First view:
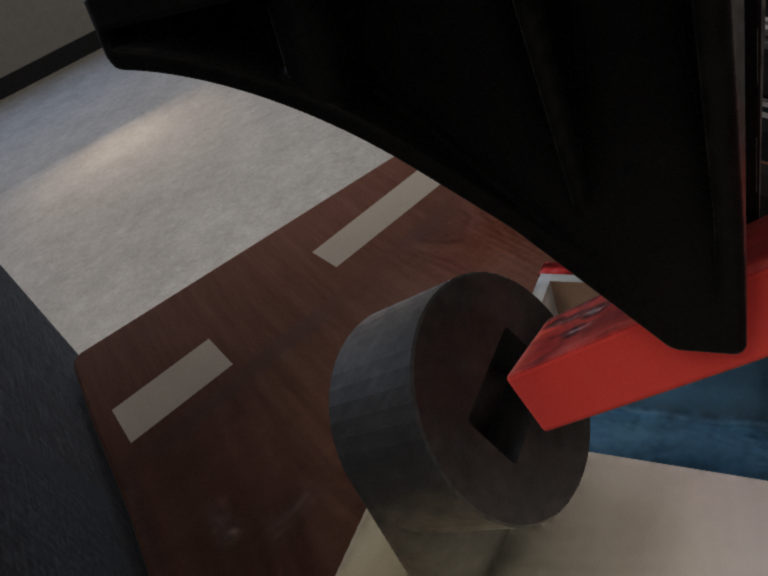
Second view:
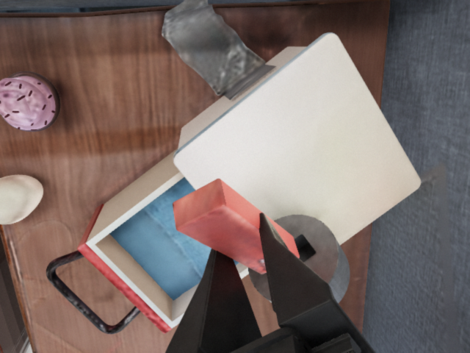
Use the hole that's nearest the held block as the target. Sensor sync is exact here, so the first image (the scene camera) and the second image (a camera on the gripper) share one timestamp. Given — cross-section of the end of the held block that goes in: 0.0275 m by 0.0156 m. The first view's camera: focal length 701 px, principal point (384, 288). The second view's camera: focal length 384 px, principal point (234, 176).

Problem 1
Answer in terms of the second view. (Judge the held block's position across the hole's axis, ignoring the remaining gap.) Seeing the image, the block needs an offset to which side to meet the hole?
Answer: The right
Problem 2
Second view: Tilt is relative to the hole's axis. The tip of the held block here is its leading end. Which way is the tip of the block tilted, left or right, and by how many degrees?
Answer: Right, 5 degrees
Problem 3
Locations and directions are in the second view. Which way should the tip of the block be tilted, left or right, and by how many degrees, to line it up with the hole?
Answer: Left, 5 degrees
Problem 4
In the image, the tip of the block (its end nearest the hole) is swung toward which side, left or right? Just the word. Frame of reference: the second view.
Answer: right
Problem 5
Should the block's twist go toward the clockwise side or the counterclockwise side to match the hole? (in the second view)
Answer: counterclockwise
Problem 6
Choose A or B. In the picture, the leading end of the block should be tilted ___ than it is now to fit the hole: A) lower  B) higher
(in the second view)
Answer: A
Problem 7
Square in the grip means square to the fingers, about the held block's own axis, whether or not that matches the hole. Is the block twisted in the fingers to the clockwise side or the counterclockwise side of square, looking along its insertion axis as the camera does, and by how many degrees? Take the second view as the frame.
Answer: the clockwise side, 5 degrees
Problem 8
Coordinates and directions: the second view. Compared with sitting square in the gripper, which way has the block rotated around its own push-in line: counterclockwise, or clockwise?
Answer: It has rotated clockwise, by 5 degrees.
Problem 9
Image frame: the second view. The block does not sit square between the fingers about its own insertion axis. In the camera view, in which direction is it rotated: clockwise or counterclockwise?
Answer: Clockwise
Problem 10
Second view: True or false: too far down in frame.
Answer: True
